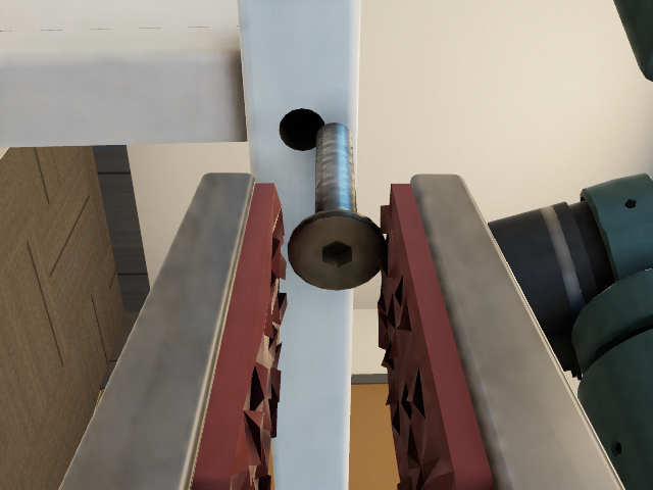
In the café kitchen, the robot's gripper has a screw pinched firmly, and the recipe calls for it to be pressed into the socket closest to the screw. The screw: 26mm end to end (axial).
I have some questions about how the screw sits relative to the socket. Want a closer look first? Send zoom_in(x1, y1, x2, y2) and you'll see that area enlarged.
zoom_in(250, 60, 470, 280)
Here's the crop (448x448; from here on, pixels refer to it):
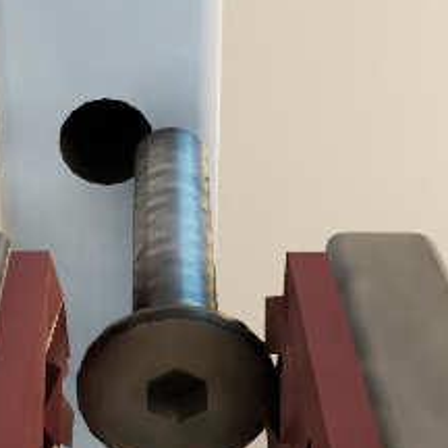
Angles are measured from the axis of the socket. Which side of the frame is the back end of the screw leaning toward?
Left
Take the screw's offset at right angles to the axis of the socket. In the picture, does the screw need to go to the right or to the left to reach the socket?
It needs to go to the left.
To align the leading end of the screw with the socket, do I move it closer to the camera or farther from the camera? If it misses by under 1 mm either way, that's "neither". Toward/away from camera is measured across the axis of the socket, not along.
neither
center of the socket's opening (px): [106, 142]
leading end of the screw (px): [170, 155]
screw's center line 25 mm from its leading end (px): [176, 386]
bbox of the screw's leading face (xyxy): [134, 122, 206, 188]
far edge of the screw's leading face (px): [171, 188]
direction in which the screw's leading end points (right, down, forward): [0.00, -0.60, 0.80]
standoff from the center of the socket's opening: 2.6 mm
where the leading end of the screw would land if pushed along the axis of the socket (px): [169, 137]
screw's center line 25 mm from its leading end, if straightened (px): [190, 385]
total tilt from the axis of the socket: 2 degrees
